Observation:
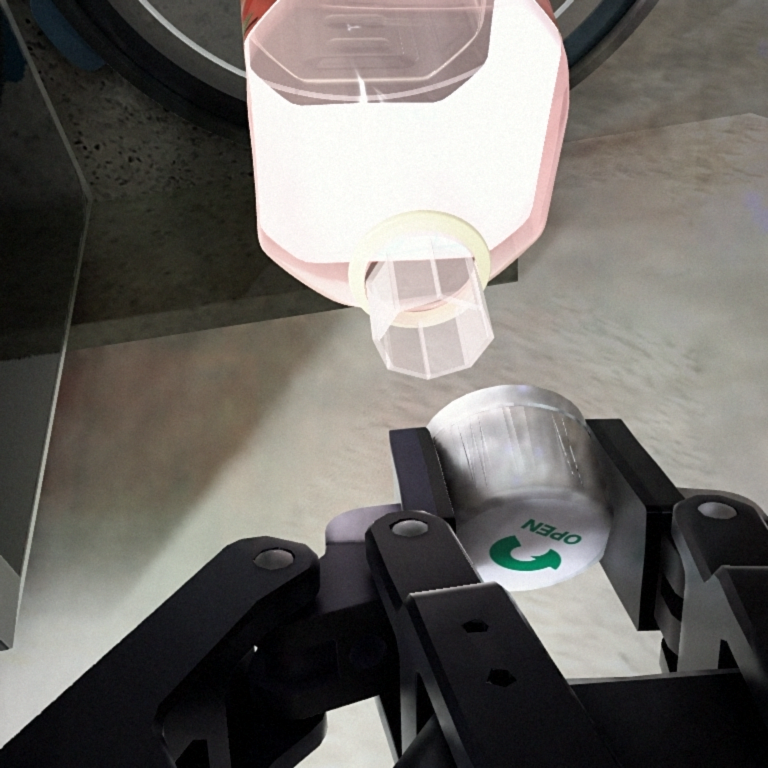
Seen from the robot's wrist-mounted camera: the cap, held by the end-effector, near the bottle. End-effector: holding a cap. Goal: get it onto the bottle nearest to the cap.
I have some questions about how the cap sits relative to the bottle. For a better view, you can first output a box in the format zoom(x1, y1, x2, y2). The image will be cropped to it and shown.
zoom(298, 150, 768, 620)
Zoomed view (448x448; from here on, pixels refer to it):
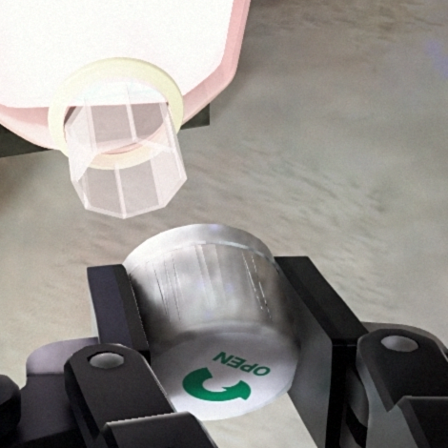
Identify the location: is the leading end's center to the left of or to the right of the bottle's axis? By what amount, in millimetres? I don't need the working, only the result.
Right, 8.8 mm
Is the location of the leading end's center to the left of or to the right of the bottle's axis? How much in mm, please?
Right, 8.8 mm
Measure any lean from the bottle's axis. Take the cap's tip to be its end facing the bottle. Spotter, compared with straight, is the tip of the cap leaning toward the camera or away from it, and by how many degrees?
Away from the camera, 3°
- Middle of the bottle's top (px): (130, 180)
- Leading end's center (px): (193, 278)
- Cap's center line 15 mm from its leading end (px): (206, 340)
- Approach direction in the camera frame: [-0.09, -0.75, 0.66]
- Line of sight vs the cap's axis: 50 degrees
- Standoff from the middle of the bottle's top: 29.8 mm
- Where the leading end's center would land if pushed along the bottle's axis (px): (169, 169)
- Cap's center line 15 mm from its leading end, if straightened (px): (208, 343)
